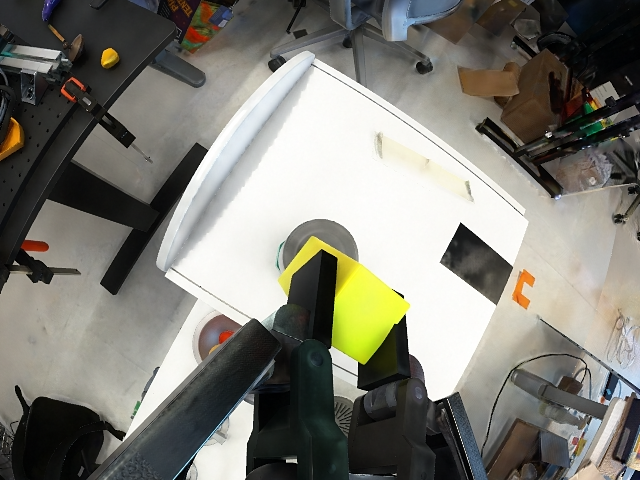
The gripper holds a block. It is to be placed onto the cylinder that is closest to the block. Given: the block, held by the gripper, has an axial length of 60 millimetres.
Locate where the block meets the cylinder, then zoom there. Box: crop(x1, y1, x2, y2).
crop(240, 180, 410, 350)
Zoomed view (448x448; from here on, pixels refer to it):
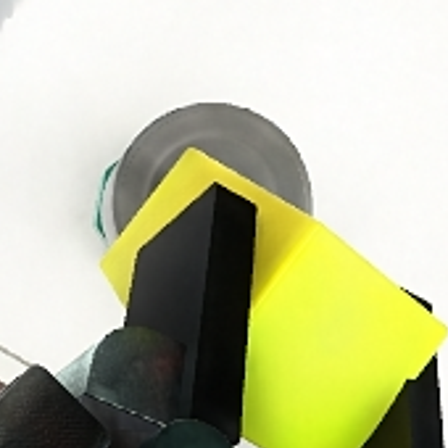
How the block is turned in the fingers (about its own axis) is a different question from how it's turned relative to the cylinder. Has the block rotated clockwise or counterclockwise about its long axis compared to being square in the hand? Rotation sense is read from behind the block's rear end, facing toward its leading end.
Clockwise
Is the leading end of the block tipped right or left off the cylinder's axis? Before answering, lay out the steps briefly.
Leading end at (197, 246)
50 mm back along its center line: (296, 338)
If it were straight, that would be at (250, 252)
The difference has a component of 49.2 px right
At about 6.79 px/mm, that's 49.2 / 6.79 = 7.2 mm
Its rear end leans asin(7.2 / 50) = 8° that way, so its leading end points left
Answer: Left
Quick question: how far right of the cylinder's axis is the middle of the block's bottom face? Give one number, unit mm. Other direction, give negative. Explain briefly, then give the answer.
Leading end at (197, 246), cylinder at (211, 207)
Gap along the axis ≈ 8.8 mm
Pushed straight on, it lands at (191, 245)
Its miss has a component of 20.0 px left
Scale that way ≈ 4.73 px/mm
Offset = 20.0 / 4.73 = 4.2 mm
Answer: -4.2
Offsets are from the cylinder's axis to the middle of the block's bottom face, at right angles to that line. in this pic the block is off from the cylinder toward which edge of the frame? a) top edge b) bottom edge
b
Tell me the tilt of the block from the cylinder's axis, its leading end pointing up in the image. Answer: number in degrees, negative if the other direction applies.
+15
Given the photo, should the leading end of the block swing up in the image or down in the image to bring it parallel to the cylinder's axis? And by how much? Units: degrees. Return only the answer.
Down, 15 degrees
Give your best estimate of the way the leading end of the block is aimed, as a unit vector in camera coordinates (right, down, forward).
[-0.30, -0.18, 0.94]
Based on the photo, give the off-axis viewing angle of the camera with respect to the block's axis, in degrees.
23 degrees
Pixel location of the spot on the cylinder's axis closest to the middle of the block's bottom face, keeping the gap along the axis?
(218, 205)
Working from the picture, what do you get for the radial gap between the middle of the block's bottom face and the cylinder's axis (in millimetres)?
9.1 mm
